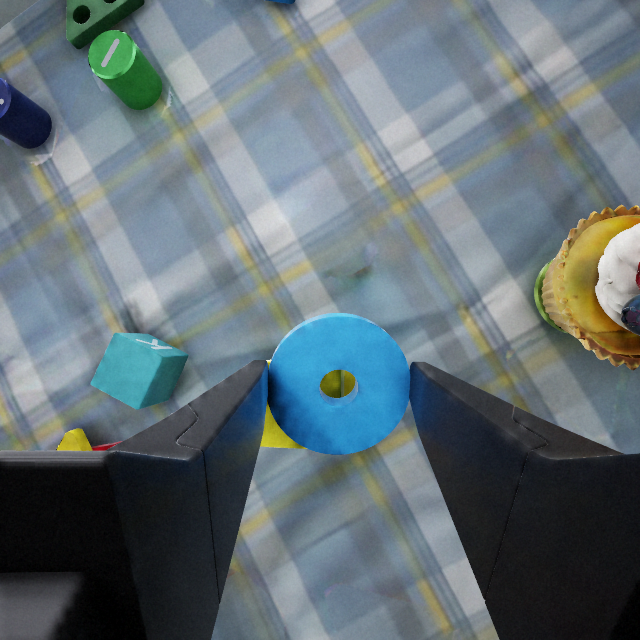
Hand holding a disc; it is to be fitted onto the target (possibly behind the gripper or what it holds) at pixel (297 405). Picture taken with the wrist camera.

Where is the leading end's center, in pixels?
(337, 379)
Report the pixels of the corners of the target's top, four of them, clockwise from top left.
(257, 360), (342, 364), (340, 452), (253, 446)
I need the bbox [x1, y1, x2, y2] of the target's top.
[253, 360, 342, 452]
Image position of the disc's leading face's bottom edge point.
(335, 443)
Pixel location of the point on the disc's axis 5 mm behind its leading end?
(338, 385)
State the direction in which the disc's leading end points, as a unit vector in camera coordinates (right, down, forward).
[-0.03, -0.18, 0.98]
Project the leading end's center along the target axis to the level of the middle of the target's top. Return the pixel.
(338, 377)
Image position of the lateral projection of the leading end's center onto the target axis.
(293, 410)
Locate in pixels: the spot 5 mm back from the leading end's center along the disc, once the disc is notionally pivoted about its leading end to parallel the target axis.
(335, 381)
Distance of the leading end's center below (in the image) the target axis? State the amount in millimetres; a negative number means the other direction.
-10.0
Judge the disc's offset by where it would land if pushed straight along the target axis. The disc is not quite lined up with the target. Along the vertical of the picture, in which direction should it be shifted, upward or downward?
Downward
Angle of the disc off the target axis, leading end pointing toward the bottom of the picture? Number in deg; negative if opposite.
-14
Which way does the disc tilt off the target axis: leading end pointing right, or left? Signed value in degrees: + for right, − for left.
-8
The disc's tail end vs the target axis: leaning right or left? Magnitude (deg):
8° right
